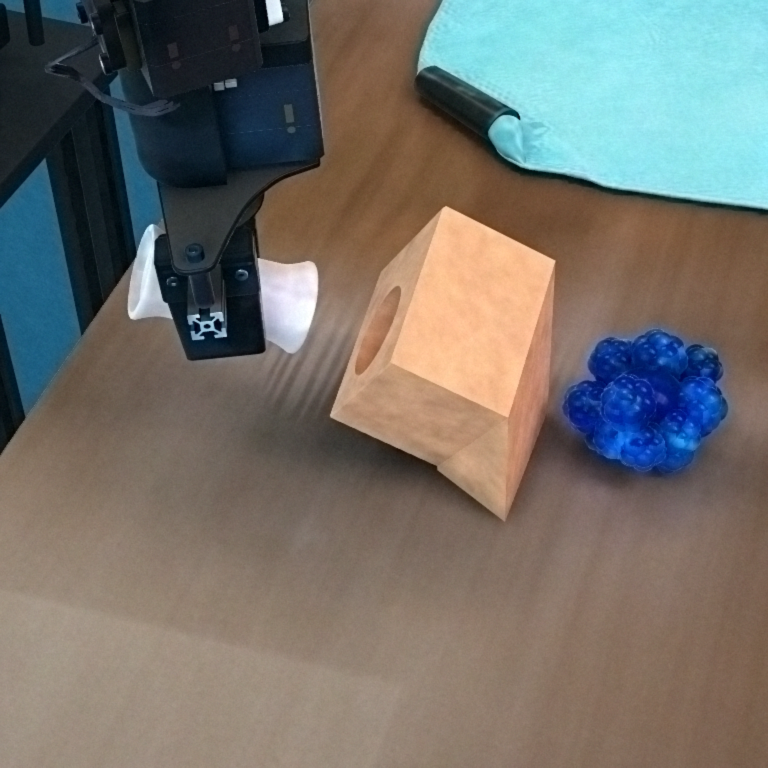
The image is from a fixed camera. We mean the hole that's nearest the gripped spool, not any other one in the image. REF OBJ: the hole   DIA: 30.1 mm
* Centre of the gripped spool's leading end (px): (302, 307)
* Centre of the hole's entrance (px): (377, 330)
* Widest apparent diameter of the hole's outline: 98 px
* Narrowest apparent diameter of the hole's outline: 20 px
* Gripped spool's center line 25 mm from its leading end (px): (226, 290)
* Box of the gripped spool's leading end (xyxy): [286, 262, 318, 353]
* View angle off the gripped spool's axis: 74 degrees
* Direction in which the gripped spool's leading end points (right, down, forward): [0.93, 0.20, 0.32]
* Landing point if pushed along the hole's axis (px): (361, 335)

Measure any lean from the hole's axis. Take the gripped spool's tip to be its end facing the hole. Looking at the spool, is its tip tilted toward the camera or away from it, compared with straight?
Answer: away

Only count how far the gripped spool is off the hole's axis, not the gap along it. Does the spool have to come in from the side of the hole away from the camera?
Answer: Yes

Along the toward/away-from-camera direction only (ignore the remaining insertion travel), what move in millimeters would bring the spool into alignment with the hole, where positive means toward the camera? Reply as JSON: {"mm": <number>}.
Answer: {"mm": 19.6}

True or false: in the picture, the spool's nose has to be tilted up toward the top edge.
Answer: False

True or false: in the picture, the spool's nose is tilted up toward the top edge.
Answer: True

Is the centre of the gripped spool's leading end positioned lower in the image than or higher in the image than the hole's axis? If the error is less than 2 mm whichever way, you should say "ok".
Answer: Lower

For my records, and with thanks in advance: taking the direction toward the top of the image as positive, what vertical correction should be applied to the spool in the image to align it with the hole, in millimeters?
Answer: +3.6 mm
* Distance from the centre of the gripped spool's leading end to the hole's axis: 19.9 mm
